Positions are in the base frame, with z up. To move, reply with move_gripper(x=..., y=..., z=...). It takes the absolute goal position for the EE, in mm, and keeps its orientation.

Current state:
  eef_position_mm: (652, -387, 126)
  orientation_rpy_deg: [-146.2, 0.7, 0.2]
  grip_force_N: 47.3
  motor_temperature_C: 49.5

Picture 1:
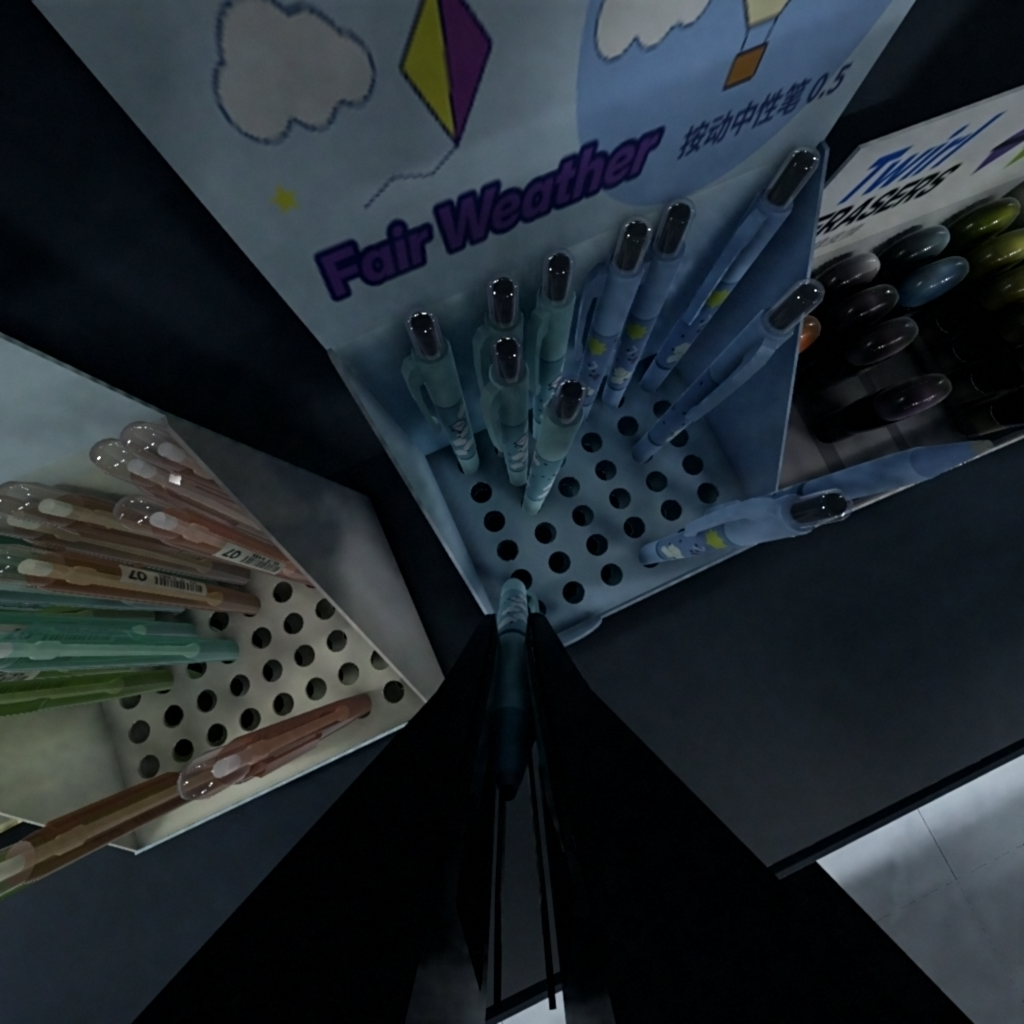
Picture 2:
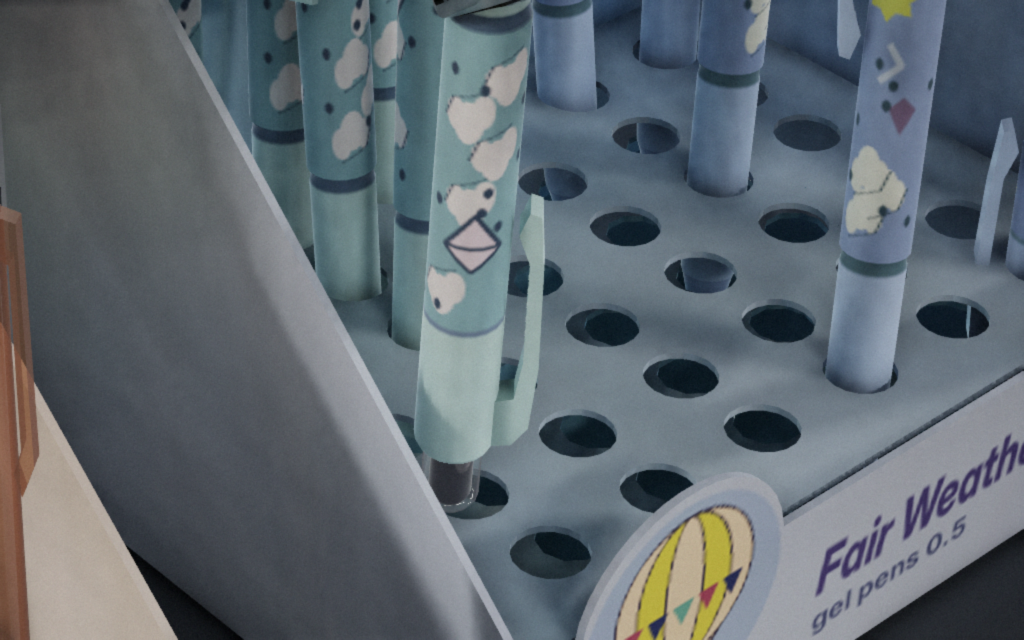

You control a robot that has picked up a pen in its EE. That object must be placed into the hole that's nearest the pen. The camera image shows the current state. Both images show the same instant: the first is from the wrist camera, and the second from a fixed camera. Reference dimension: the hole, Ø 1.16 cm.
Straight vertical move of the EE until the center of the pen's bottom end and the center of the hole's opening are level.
move_gripper(x=652, y=-387, z=124)
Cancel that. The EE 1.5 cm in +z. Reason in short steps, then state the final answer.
Now at (652, -387, 126)
Move by (0, 0, 15)
x: 652 + 0 = 652
y: -387 + 0 = -387
z: 126 + 15 = 141
Answer: move_gripper(x=652, y=-387, z=141)
